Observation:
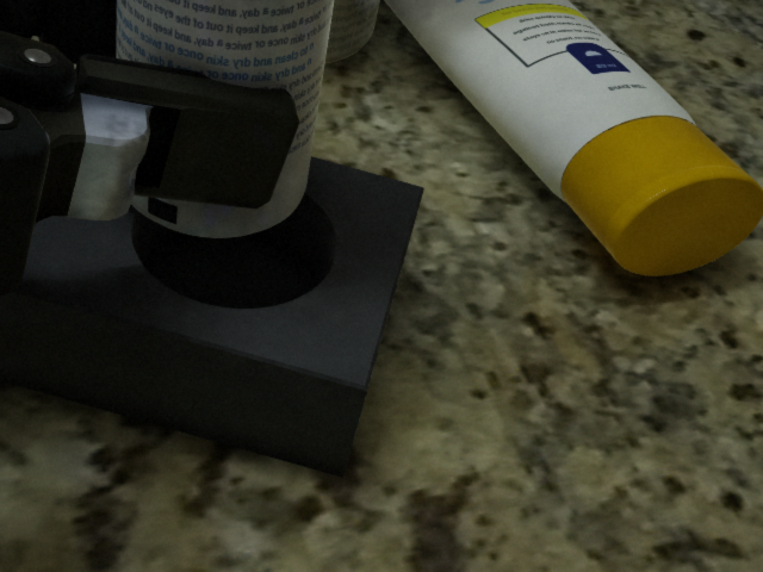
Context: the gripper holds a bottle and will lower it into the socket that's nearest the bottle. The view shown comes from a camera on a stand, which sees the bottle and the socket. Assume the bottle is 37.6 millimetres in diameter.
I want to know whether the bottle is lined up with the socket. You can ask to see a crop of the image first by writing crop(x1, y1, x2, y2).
crop(50, 0, 470, 420)
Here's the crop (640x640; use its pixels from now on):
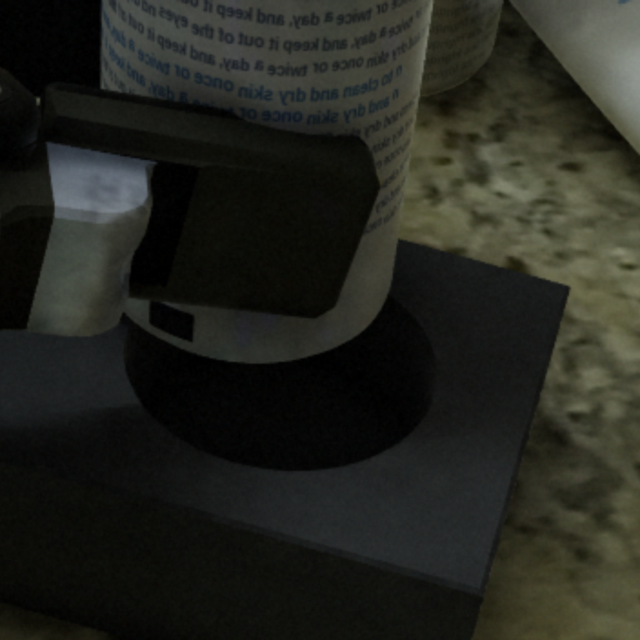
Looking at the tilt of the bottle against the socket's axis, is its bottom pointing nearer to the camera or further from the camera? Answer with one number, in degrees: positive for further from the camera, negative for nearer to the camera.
-3
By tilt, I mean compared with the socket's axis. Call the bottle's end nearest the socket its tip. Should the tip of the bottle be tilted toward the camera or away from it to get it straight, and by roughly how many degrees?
Away from the camera, 3°
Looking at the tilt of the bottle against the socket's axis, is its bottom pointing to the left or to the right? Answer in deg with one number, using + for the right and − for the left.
1
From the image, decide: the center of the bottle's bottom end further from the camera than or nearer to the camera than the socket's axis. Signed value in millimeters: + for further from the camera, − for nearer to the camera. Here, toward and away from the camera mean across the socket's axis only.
12.3
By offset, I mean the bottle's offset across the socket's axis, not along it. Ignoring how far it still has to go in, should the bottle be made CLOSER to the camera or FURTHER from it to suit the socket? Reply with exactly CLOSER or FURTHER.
CLOSER
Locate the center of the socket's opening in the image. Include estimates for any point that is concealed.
(283, 357)
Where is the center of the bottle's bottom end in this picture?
(246, 284)
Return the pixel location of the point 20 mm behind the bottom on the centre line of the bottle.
(256, 155)
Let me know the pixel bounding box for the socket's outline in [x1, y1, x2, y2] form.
[124, 257, 437, 470]
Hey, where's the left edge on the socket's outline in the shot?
(125, 338)
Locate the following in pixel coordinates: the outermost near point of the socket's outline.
(272, 469)
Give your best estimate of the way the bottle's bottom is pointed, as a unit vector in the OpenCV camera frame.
[-0.16, 0.74, 0.66]
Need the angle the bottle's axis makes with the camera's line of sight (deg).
53 degrees
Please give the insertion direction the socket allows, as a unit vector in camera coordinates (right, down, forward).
[-0.18, 0.70, 0.69]
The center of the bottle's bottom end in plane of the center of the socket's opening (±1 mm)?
yes
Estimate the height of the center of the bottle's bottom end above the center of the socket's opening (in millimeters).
0.9 mm
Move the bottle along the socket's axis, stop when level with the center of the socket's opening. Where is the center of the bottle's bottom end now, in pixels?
(246, 289)
